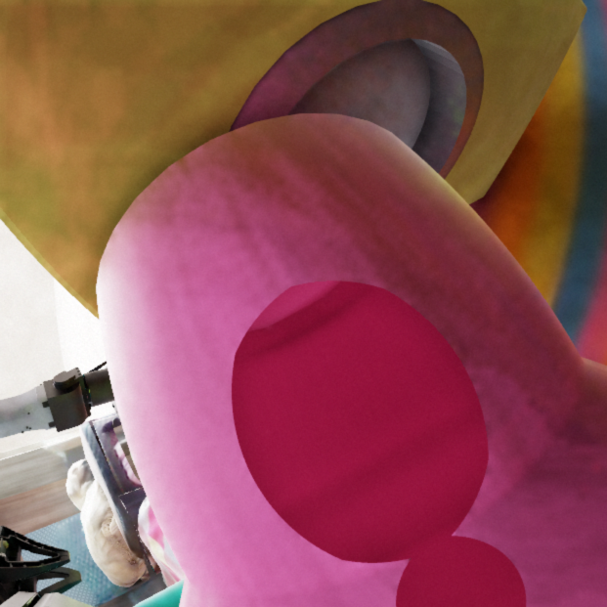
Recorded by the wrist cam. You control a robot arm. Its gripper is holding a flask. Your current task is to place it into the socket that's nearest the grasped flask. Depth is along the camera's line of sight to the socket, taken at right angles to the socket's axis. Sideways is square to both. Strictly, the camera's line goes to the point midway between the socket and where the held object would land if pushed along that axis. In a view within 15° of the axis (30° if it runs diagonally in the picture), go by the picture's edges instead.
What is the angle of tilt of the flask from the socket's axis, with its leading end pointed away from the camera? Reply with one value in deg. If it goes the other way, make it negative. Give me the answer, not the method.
5.9
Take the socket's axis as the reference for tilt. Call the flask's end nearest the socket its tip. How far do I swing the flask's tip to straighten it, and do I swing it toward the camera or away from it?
5.9°, toward the camera
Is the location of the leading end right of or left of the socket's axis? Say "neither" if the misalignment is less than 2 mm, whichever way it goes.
Left
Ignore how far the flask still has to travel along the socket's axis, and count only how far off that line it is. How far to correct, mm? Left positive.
-27.7 mm
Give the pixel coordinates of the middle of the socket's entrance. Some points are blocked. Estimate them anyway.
(378, 171)
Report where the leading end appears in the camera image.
(270, 262)
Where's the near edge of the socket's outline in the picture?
(326, 72)
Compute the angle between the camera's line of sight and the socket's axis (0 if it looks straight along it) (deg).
61.0 degrees
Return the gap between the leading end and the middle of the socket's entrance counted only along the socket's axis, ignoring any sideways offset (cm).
0.55 cm
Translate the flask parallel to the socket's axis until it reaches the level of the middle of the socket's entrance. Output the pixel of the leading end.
(255, 242)
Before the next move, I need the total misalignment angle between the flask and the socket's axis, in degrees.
8.4 degrees
